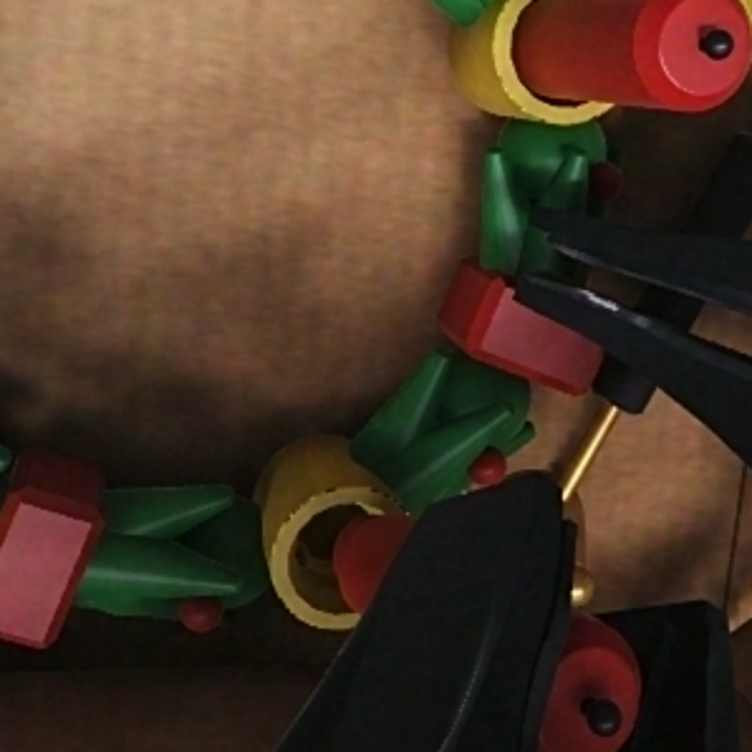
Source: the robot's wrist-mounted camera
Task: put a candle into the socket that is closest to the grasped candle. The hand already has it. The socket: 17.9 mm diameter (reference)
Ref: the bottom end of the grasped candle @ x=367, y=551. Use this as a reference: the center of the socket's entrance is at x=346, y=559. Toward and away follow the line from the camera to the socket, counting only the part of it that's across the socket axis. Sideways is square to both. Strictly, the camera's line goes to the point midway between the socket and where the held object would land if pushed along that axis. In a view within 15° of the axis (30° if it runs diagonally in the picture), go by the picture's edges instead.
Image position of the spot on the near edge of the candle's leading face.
x=351, y=517

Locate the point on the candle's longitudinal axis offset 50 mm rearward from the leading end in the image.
x=504, y=647

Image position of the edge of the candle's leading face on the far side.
x=383, y=584

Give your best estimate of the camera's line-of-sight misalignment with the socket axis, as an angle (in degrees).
26°

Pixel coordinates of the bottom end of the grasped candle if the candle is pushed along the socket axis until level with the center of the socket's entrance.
x=362, y=541

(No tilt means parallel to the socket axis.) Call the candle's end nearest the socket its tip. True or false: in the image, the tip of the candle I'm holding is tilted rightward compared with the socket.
False

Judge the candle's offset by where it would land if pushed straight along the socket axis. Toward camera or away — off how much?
1.4 mm toward the camera.

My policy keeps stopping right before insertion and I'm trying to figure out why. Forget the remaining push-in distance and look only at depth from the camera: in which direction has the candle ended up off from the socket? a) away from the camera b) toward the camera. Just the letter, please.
b

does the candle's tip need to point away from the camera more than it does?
no

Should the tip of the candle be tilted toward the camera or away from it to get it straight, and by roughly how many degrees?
Toward the camera, 6°
